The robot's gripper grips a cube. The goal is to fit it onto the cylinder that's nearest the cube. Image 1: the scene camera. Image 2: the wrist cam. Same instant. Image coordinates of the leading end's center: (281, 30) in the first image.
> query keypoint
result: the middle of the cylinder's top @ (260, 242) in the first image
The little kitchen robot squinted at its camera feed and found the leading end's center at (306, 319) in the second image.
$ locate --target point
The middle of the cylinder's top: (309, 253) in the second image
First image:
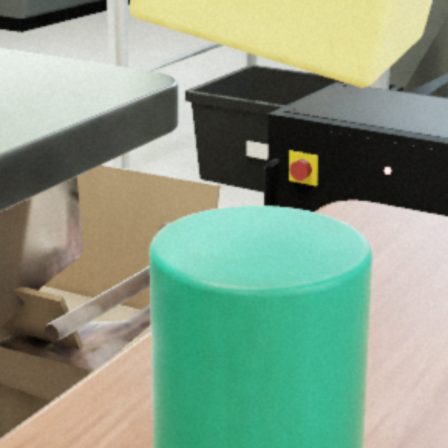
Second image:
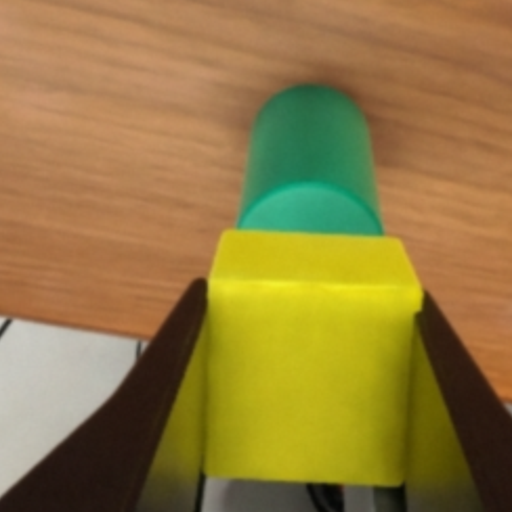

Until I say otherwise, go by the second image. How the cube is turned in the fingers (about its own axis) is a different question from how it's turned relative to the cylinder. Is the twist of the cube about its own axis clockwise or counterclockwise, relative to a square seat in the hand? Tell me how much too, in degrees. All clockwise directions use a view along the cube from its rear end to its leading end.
1 degree clockwise

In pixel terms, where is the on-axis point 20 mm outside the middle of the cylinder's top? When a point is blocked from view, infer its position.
(308, 306)

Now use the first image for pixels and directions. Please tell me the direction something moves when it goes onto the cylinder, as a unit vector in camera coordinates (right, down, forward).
[0.02, 0.96, 0.27]

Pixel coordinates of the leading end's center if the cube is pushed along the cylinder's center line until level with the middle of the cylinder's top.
(278, 243)

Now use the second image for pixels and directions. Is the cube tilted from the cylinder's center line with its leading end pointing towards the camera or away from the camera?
Away

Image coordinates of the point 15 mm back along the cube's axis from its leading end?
(306, 352)

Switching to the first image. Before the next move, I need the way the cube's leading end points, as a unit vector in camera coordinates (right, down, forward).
[-0.18, 0.92, 0.34]

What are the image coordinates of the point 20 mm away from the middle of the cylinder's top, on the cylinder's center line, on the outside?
(261, 96)

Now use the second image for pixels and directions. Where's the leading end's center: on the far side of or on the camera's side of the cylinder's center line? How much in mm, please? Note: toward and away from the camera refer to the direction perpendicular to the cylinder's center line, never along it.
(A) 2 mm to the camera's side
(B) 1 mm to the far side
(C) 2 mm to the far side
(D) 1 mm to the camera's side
A

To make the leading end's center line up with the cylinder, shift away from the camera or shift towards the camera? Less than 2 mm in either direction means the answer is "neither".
Away

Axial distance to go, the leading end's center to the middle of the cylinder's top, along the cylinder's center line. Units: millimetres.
29 mm

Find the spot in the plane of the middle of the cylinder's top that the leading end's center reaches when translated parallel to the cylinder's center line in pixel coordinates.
(308, 242)

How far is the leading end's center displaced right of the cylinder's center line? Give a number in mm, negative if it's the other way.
0

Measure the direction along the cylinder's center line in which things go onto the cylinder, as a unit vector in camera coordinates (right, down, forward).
[0.01, -0.50, 0.87]

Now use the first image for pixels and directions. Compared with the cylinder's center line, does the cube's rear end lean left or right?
Right

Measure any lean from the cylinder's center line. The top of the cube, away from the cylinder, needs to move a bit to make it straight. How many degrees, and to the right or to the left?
11° to the left
